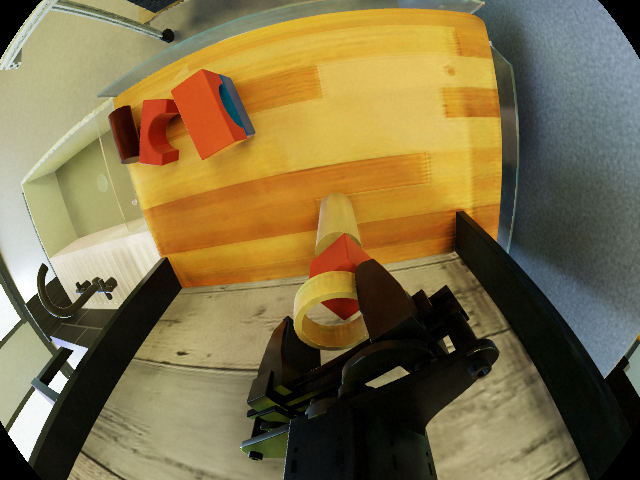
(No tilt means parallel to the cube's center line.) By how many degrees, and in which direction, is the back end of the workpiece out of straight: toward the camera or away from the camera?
3°, away from the camera
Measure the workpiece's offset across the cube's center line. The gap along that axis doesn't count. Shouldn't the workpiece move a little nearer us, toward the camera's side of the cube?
Yes
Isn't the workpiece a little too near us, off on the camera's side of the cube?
No
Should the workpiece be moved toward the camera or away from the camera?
toward the camera
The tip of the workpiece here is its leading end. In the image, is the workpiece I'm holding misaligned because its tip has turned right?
No
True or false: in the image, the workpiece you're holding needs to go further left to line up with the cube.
False
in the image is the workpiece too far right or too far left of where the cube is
too far left
